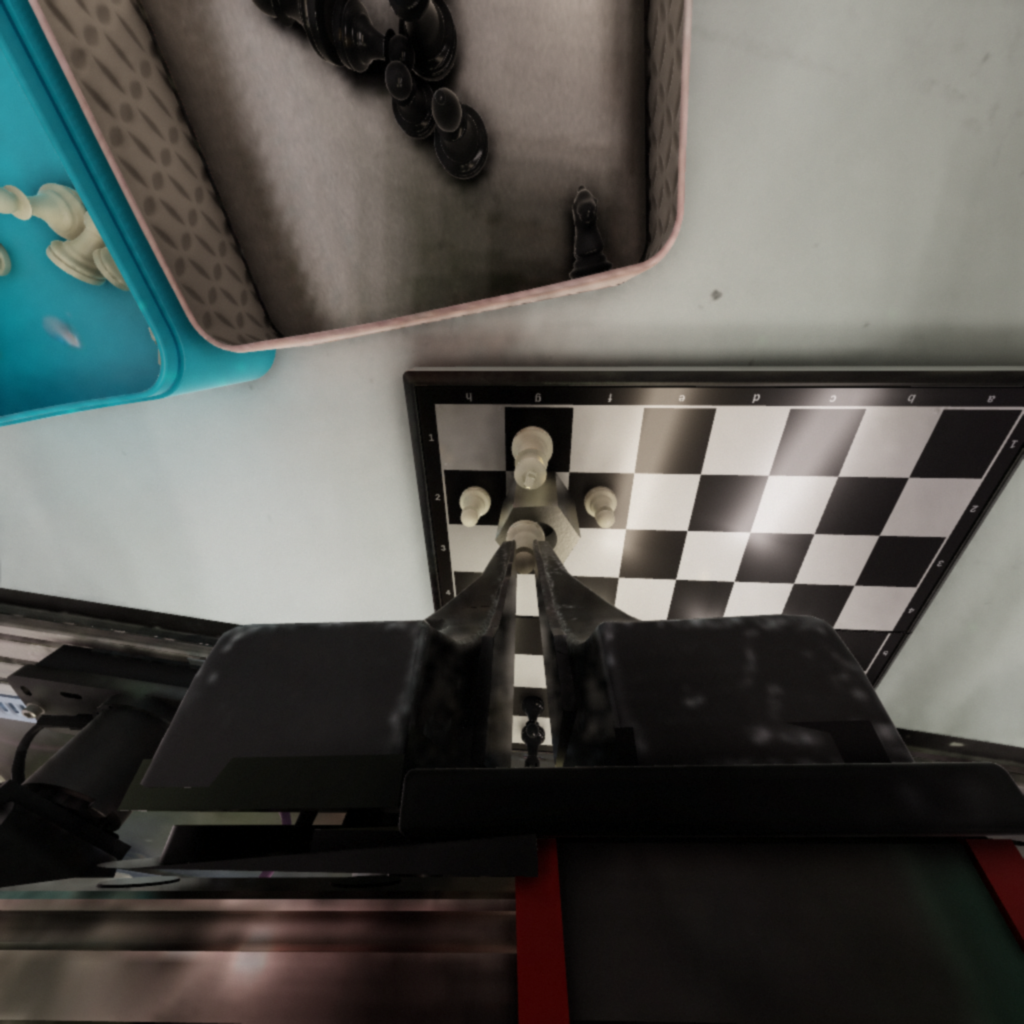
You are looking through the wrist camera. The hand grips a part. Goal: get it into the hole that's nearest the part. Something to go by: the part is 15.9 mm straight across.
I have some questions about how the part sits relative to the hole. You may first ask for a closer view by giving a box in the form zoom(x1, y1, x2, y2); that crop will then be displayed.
zoom(460, 470, 580, 590)
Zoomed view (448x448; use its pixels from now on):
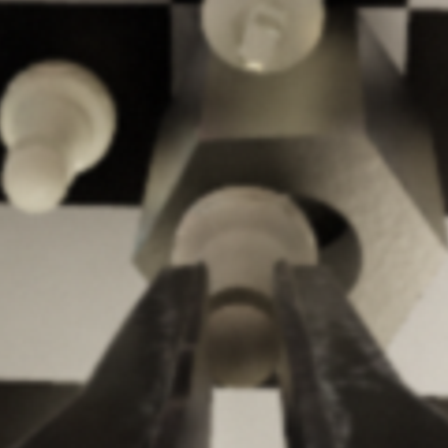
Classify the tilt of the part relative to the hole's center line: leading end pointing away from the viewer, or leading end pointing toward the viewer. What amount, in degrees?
1° away
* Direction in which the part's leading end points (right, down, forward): [0.07, -0.44, 0.90]
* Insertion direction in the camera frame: [0.07, -0.46, 0.89]
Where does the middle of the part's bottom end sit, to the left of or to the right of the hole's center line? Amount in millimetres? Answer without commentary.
5.0 mm left
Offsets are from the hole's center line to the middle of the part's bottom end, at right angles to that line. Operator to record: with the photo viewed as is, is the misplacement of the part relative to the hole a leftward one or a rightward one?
Leftward
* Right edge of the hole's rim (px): [362, 262]
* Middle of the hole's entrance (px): [289, 258]
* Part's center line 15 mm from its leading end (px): [240, 318]
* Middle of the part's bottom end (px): [245, 246]
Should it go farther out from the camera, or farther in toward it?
Farther out from the camera, 2.9 mm.
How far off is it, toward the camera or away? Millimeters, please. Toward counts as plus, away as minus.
+2.9 mm
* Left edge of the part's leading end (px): [175, 243]
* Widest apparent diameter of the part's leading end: 141 px
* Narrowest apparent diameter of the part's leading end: 122 px
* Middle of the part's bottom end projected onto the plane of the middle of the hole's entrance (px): [246, 234]
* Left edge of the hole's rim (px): [215, 254]
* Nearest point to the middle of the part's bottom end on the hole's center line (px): [288, 270]
